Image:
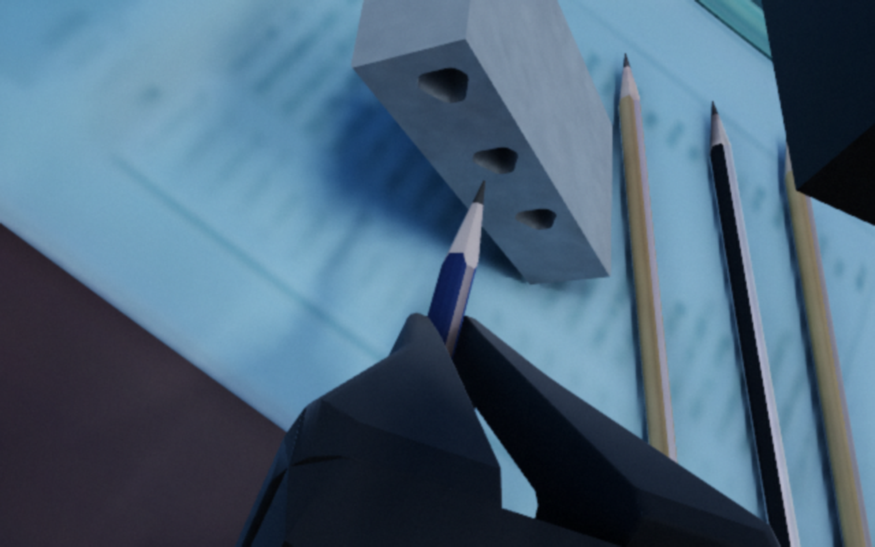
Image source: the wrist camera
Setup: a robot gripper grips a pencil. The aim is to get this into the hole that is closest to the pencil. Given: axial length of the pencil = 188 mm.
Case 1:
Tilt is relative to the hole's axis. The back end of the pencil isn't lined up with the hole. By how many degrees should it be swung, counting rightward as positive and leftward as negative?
+8°
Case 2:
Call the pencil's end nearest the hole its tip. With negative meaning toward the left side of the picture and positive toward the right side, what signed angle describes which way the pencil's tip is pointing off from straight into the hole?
+8°
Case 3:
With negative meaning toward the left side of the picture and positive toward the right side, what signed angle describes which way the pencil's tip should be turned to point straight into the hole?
-8°
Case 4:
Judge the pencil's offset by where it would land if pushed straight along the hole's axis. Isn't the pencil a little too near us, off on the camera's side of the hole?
No
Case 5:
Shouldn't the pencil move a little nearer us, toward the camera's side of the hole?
Yes
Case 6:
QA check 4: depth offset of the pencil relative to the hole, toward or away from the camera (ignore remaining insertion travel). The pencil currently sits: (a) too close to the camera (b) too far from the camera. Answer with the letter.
b
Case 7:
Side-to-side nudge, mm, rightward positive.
2 mm
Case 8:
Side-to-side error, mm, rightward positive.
-2 mm
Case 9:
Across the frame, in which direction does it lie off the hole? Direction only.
left
